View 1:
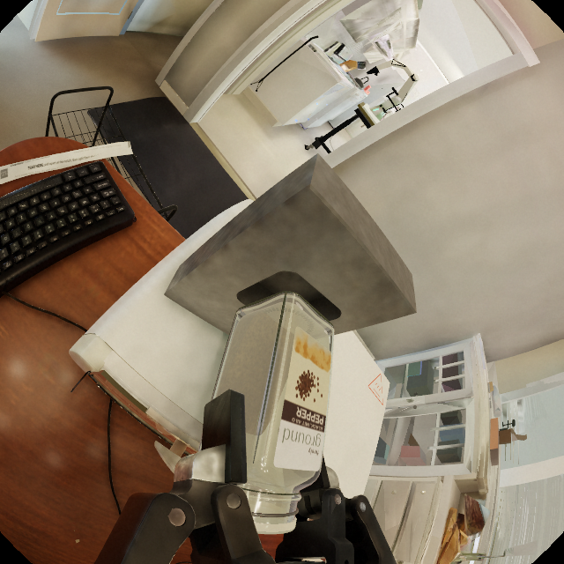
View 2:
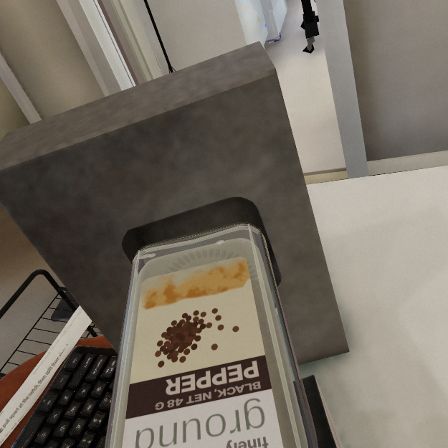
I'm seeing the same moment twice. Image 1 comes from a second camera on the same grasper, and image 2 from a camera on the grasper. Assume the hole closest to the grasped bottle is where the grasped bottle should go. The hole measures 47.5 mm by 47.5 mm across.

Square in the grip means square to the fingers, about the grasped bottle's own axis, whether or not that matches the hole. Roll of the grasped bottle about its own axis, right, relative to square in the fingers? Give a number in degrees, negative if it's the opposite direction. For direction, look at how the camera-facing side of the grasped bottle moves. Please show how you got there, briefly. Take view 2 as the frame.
Across its leading end, its midline runs from (149, 292) to (270, 264)
Square in the fingers, that would run from (152, 298) to (268, 258)
So it's rolled about 7° right
So: +7
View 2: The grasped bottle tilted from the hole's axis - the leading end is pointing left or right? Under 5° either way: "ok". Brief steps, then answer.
Leading end at (209, 279)
50 mm back along its center line: (220, 423)
If it were straight, that would be at (222, 430)
The difference has a component of 1.4 px left
At about 4.19 px/mm, that's 1.4 / 4.19 = 0.3 mm
Its rear end leans asin(0.3 / 50) = 0° that way
So: ok
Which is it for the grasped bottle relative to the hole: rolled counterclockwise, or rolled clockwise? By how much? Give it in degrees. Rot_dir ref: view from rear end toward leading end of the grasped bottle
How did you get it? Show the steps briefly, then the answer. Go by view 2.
Across its leading end, its midline runs from (149, 292) to (270, 264)
Matched to the hole, that would run from (151, 296) to (269, 260)
So it's rolled about 5° clockwise
So: 5° clockwise
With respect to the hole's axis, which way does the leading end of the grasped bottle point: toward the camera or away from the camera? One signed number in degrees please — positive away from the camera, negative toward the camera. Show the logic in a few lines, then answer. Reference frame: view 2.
Leading end at (209, 279)
50 mm back along its center line: (220, 423)
If it were straight, that would be at (222, 430)
The difference has a component of 6.2 px toward the camera
At about 2.18 px/mm, that's 6.2 / 2.18 = 2.8 mm
Its rear end leans asin(2.8 / 50) = 3° that way, so its leading end points away from the camera
So: +3
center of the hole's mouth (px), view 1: (288, 305)
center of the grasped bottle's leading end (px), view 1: (285, 318)
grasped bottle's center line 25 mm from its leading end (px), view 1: (278, 360)
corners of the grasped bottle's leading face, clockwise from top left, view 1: (232, 308), (292, 284), (338, 327), (281, 341)
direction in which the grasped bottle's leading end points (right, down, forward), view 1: [0.16, -0.76, 0.63]
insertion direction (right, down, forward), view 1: [0.20, -0.78, 0.60]
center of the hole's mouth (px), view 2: (205, 263)
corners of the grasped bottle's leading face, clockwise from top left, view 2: (128, 246), (258, 214), (280, 308), (167, 333)
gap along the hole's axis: 7.6 mm
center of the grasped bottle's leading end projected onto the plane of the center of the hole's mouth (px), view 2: (207, 263)
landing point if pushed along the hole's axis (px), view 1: (288, 306)
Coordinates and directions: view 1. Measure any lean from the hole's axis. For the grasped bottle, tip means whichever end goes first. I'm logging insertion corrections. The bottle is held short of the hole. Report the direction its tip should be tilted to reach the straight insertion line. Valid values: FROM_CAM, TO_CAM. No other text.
TO_CAM
